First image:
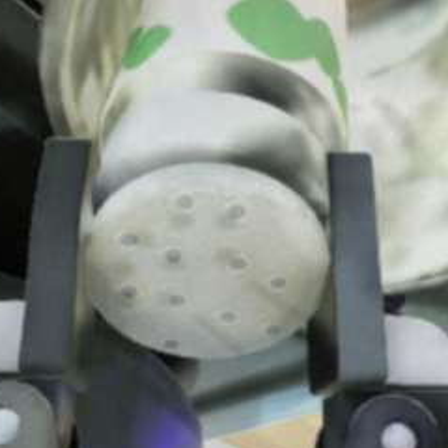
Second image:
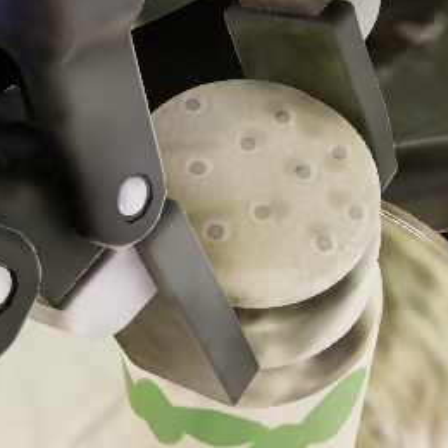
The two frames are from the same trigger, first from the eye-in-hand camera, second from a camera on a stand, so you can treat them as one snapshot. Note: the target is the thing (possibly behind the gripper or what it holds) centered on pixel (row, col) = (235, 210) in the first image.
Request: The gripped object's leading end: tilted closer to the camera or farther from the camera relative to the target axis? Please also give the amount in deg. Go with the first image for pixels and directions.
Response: Farther, 12°
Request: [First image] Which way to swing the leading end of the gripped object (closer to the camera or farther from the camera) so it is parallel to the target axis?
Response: Closer
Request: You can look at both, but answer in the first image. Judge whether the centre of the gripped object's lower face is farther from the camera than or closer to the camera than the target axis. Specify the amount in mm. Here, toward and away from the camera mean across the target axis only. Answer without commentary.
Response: 0 mm
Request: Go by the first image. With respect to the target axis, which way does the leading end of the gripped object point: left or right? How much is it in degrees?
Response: Left, 5°
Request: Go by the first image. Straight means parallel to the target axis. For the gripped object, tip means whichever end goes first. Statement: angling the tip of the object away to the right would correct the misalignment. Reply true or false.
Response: true
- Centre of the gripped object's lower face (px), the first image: (206, 260)
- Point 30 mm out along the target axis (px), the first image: (186, 404)
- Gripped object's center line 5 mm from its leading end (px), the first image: (206, 281)
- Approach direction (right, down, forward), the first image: [0.11, -0.77, 0.63]
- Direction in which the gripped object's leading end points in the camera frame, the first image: [0.01, -0.64, 0.77]
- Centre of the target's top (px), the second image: (254, 216)
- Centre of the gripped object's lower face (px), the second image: (252, 194)
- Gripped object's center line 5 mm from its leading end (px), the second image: (256, 177)
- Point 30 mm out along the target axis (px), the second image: (257, 70)
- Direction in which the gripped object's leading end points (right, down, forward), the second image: [-0.24, 0.57, 0.78]
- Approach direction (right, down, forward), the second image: [-0.11, 0.72, 0.68]
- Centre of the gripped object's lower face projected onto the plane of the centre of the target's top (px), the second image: (252, 215)
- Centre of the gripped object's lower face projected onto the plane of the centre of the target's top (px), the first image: (209, 237)
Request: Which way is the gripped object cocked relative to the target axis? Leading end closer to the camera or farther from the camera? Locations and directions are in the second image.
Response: Farther
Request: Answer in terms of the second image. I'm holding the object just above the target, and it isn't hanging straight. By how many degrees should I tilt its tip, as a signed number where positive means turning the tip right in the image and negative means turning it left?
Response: 7°
